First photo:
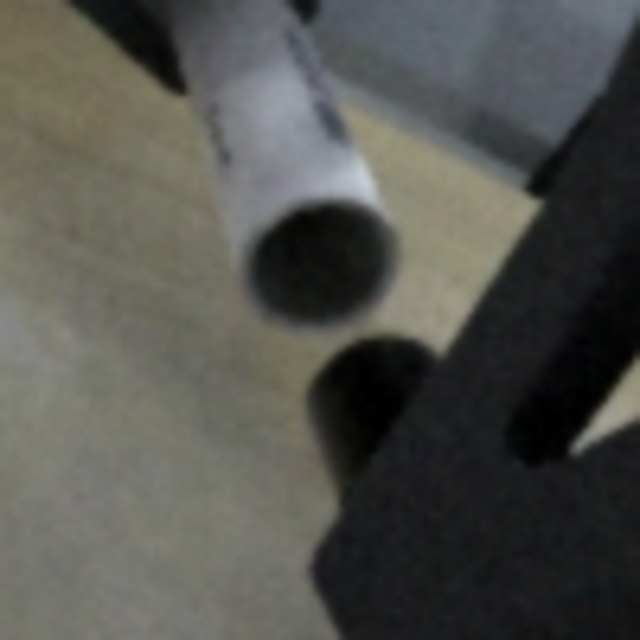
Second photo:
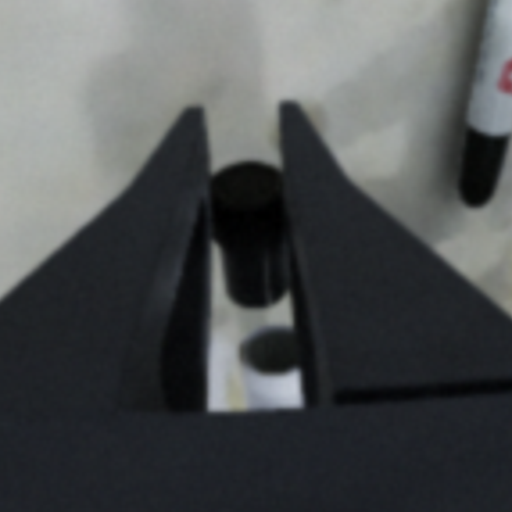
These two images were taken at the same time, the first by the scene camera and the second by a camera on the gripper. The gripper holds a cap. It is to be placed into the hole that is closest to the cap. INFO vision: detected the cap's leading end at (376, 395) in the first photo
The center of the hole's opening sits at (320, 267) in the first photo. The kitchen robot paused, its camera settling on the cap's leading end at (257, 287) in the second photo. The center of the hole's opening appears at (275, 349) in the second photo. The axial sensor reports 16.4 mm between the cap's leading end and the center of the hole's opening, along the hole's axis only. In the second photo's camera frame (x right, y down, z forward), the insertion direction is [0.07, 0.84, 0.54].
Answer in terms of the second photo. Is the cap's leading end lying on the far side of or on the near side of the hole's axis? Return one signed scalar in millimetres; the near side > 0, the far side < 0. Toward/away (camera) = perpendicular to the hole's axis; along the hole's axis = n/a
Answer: 0.1
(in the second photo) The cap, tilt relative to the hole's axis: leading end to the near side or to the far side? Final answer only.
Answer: Far side
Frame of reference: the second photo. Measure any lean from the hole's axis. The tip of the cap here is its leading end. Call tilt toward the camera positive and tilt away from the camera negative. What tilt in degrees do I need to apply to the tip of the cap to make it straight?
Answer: +3°
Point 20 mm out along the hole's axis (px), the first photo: (371, 407)
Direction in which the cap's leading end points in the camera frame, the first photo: [-0.22, -0.44, 0.87]
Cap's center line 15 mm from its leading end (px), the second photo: (251, 224)
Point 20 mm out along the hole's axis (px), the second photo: (267, 270)
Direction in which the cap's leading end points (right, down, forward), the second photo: [0.06, 0.80, 0.59]
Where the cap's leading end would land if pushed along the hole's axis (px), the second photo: (264, 351)
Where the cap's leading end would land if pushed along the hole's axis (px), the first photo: (334, 282)
